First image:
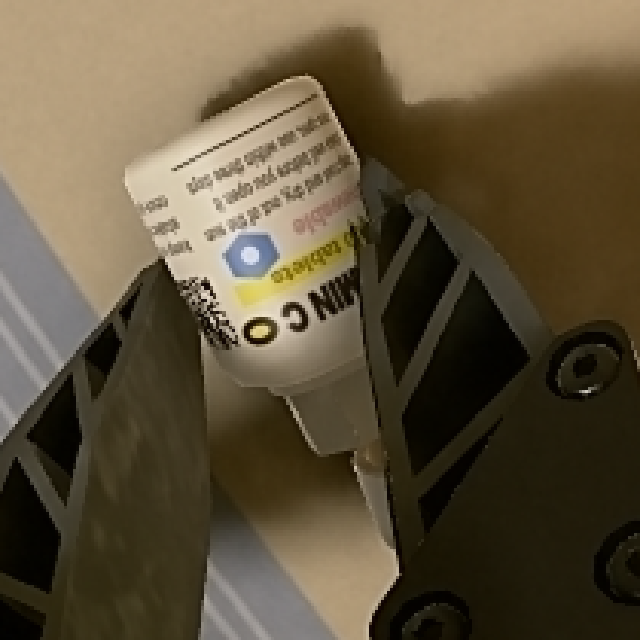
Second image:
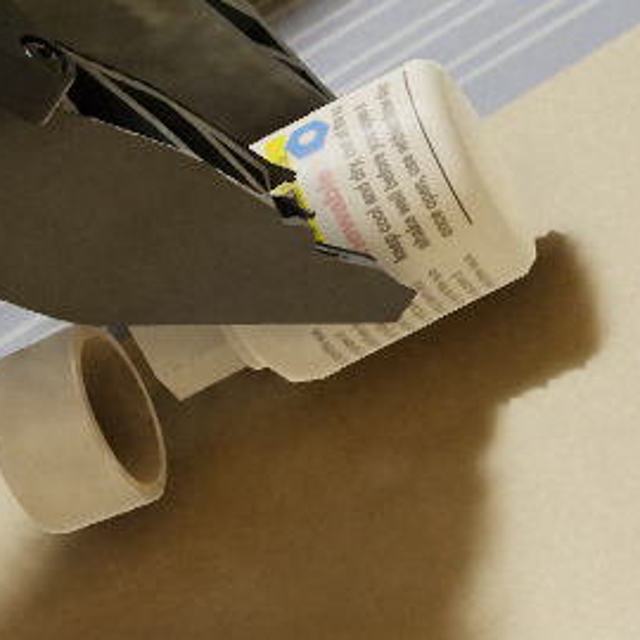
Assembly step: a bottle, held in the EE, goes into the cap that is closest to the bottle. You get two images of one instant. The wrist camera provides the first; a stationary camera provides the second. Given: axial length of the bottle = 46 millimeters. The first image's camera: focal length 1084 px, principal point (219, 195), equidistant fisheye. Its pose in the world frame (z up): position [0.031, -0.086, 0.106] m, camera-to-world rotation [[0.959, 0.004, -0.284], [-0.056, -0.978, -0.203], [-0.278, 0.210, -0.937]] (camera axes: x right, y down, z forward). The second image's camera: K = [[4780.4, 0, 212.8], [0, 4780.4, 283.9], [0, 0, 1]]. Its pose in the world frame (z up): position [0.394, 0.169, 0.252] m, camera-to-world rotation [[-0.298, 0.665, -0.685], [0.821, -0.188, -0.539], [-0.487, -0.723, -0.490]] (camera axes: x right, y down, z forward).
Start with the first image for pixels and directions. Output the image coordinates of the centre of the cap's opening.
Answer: (430, 434)

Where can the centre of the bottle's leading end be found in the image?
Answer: (368, 420)

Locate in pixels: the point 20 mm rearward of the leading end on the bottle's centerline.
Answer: (302, 292)

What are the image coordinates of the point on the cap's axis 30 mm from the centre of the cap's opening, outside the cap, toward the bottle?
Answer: (364, 233)

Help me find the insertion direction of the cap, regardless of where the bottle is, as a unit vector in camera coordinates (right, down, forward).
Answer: [0.33, 0.94, 0.10]

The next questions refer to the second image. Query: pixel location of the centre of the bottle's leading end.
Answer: (149, 333)

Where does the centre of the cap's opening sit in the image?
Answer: (120, 409)

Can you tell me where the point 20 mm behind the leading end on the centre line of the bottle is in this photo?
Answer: (295, 257)

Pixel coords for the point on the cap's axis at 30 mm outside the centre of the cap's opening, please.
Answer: (344, 316)

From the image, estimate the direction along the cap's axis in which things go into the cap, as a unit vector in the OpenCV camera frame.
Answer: [-0.88, 0.37, 0.31]

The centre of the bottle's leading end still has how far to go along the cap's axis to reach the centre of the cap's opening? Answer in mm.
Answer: 5.7 mm

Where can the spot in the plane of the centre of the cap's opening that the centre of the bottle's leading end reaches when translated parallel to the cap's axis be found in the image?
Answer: (107, 350)

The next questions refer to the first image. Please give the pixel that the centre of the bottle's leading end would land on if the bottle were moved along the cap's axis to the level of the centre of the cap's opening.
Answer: (380, 457)

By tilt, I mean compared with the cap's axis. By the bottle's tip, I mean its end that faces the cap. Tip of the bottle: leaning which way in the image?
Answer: Right

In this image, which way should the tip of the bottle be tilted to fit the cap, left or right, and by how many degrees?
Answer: Left, 8 degrees

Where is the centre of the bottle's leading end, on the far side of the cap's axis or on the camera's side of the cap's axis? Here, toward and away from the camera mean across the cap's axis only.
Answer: camera's side

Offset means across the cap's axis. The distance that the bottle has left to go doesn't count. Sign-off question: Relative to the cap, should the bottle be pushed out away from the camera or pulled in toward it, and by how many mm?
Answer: Out away from the camera, 2.3 mm
